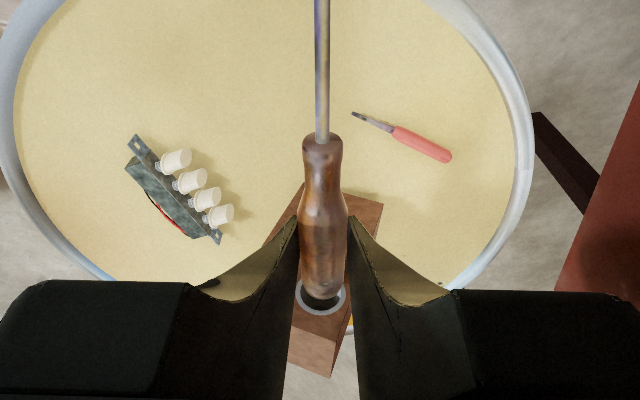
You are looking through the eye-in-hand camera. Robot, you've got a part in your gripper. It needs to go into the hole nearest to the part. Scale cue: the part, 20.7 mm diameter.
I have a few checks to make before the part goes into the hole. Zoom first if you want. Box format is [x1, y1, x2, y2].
[230, 150, 420, 340]
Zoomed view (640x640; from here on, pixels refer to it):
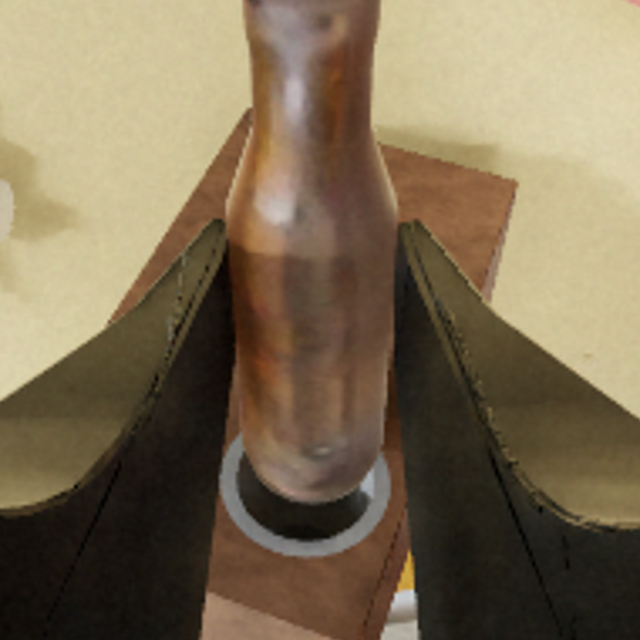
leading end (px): (312, 455)
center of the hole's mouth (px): (305, 479)
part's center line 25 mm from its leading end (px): (312, 347)
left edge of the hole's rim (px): (236, 472)
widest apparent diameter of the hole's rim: 138 px
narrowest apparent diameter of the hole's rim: 119 px
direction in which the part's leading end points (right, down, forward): [0.01, 0.75, 0.67]
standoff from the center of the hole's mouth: 10 mm
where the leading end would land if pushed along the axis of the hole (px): (309, 491)

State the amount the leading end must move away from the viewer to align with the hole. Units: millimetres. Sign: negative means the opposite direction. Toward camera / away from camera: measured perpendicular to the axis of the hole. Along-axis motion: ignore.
+2

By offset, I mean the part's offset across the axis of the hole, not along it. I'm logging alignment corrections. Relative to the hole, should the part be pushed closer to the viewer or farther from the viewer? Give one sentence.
It should be pushed farther from the viewer.
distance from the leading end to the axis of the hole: 2 mm
